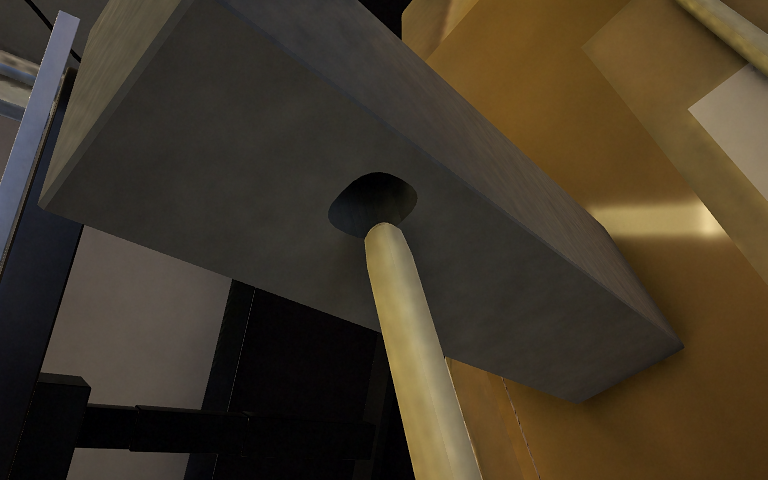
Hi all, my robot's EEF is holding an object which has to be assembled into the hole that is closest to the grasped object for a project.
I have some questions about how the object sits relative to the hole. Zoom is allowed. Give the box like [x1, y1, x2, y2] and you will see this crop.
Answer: [160, 60, 580, 480]
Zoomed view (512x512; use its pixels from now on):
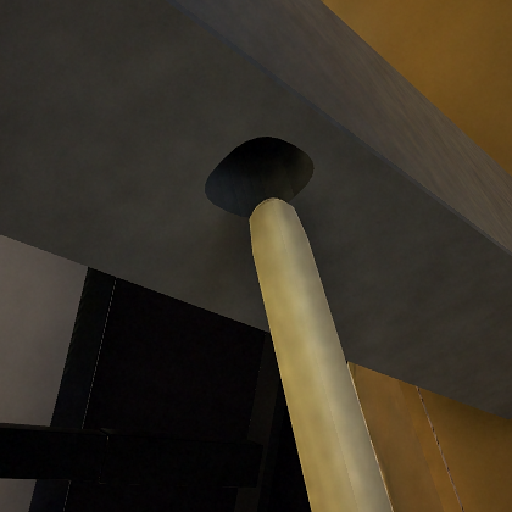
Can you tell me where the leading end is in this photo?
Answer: (270, 207)
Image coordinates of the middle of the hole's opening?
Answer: (259, 179)
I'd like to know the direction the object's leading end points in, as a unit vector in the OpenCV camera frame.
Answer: [-0.22, -0.81, 0.54]
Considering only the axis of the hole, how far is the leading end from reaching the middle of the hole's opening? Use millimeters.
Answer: 4.6 mm
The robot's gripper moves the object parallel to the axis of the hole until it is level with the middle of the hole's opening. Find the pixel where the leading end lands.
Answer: (257, 164)
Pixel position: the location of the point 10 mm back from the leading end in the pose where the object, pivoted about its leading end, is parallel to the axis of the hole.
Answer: (305, 326)
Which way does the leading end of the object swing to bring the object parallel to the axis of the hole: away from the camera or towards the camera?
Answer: away
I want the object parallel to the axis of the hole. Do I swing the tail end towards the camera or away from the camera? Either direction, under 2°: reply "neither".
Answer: towards
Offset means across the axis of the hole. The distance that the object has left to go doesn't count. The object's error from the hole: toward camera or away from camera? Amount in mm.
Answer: Toward camera, 1.7 mm.
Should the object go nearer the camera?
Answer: No
